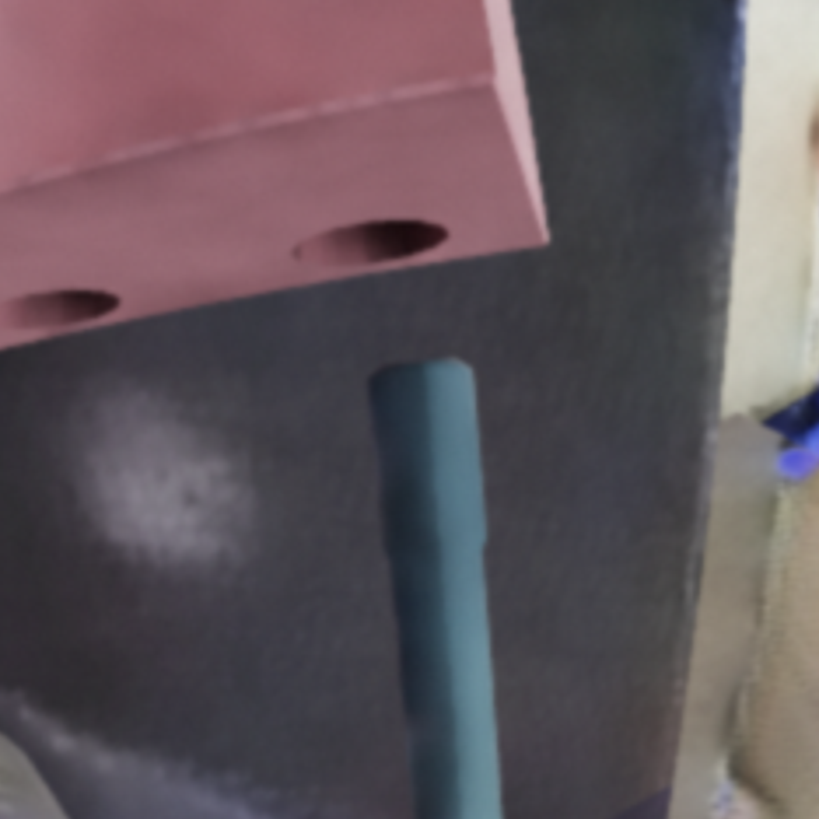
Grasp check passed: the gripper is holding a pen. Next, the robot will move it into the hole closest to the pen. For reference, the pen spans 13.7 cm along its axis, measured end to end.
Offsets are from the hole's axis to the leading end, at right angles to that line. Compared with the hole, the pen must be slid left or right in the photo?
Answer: Left
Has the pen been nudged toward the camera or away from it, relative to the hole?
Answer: Away from it
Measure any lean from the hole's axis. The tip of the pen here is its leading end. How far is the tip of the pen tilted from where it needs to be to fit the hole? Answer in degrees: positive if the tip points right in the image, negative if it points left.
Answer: +2.2°
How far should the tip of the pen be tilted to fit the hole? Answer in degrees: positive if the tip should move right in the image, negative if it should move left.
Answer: -2.2°
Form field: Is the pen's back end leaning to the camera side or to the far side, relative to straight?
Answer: The back end leans 9.0° to the far side.
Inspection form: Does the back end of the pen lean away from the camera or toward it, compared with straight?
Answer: The back end leans 9.0° away from the camera.
